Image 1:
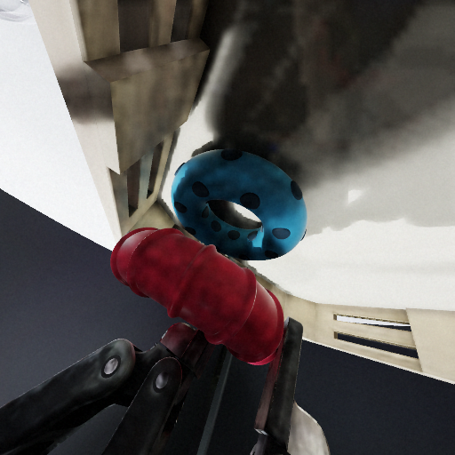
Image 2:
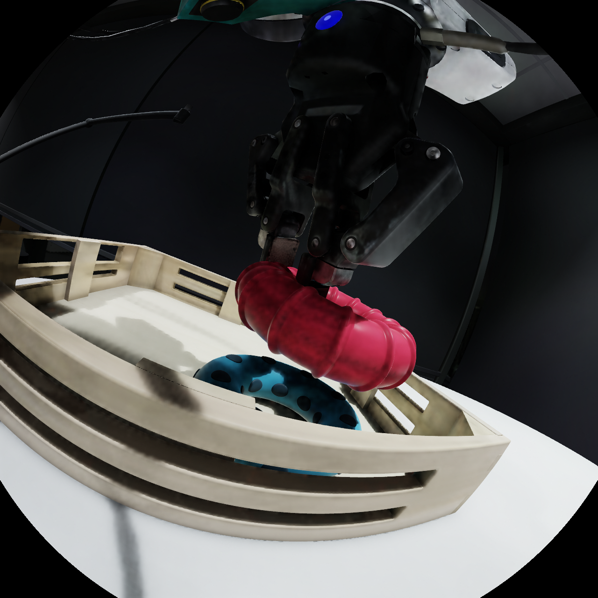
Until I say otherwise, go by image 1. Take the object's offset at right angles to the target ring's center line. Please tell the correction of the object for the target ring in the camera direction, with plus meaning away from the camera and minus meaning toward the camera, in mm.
-5 mm

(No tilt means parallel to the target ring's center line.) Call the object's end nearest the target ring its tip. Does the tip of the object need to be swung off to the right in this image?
No.

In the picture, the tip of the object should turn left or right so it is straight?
left

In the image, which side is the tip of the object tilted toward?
Right
